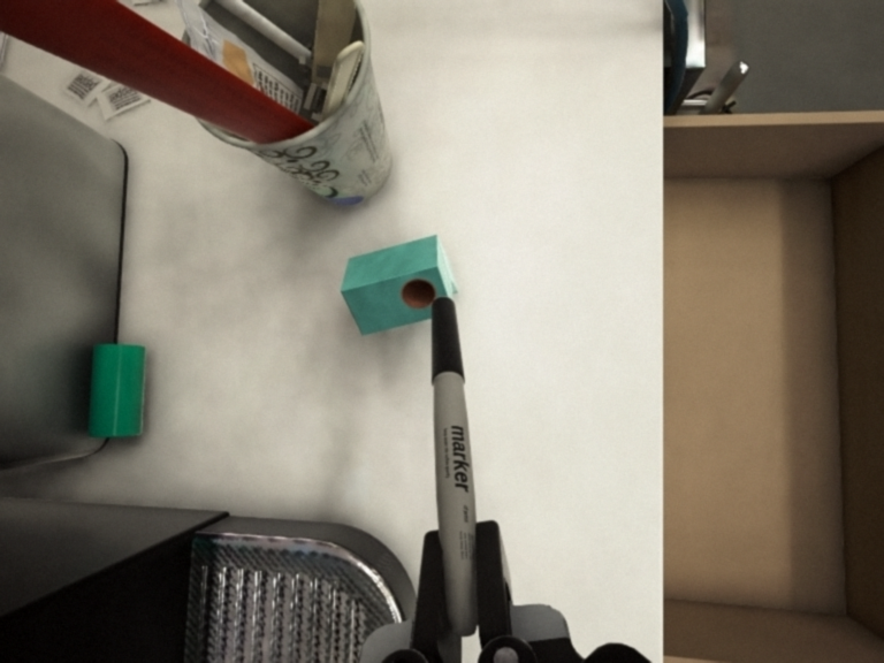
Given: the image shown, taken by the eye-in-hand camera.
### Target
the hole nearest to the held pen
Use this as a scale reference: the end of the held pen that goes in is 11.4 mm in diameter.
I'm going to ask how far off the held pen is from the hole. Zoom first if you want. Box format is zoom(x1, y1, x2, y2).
zoom(390, 210, 540, 360)
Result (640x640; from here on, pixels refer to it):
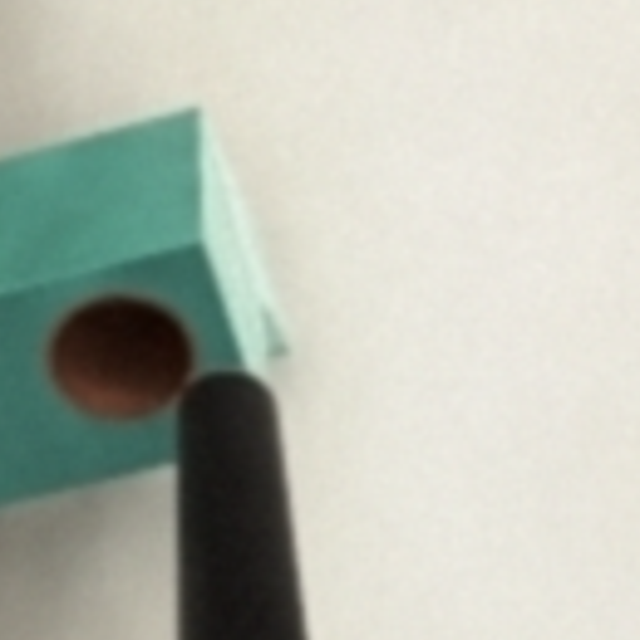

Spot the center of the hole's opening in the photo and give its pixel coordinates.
(121, 358)

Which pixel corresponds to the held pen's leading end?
(226, 398)

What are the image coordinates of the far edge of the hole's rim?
(122, 415)

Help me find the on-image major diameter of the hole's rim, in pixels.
139 px

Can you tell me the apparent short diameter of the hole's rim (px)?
115 px

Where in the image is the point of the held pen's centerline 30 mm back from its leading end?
(238, 577)

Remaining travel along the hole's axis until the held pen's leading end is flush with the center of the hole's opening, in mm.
16.8 mm

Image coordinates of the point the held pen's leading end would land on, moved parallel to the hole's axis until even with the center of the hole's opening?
(223, 315)

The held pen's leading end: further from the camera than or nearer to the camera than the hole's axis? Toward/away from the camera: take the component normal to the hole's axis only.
nearer

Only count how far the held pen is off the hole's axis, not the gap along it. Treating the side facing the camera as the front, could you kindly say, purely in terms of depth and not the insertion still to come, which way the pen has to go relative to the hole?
Toward the back

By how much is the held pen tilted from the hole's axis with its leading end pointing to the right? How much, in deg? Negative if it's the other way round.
-0.9

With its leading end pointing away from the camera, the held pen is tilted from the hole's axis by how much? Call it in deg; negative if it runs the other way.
-0.9
